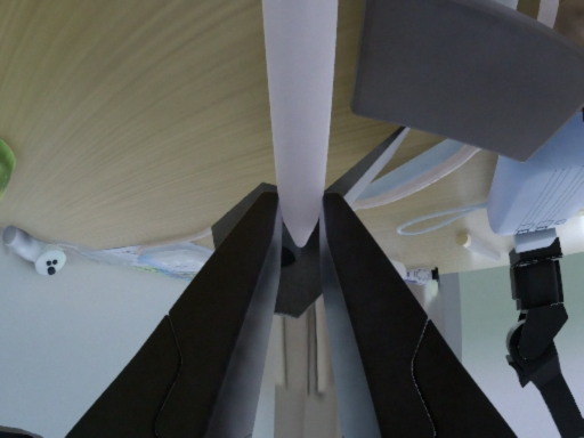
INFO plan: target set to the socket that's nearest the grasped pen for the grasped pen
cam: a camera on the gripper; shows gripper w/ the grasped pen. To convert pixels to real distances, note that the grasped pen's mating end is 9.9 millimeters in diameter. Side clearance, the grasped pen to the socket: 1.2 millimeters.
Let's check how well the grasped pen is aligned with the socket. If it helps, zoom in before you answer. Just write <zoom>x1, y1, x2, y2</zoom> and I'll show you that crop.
<zoom>220, 130, 380, 290</zoom>
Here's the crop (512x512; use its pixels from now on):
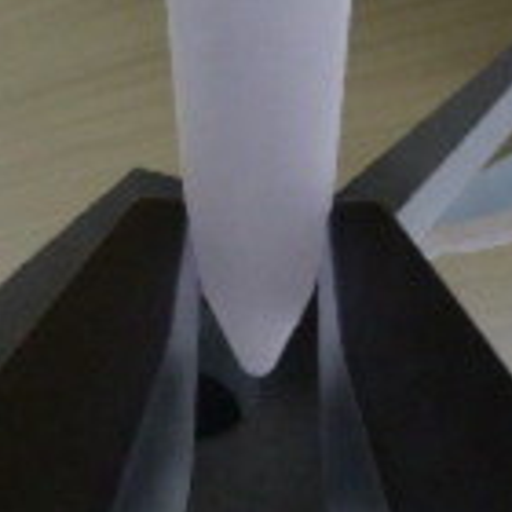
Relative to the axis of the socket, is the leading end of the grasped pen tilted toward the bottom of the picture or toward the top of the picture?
down
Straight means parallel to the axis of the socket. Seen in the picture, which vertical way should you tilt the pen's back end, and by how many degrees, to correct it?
Down, 16°
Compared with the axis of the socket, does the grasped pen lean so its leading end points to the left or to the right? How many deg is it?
4° right
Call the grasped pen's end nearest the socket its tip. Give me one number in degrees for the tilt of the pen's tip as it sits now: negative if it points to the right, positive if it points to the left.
-4°
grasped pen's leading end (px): [257, 360]
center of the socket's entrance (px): [190, 371]
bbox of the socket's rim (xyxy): [120, 305, 260, 440]
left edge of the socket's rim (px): [119, 370]
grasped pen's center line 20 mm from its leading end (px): [258, 208]
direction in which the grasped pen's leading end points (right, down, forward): [0.02, 0.58, 0.81]
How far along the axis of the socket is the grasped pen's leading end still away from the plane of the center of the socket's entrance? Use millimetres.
Can't tell exactly when looking along the axis: probably 0 to 7 mm. A side view would settle it.
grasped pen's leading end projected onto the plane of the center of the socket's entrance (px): [255, 367]
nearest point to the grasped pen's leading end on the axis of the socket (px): [190, 364]
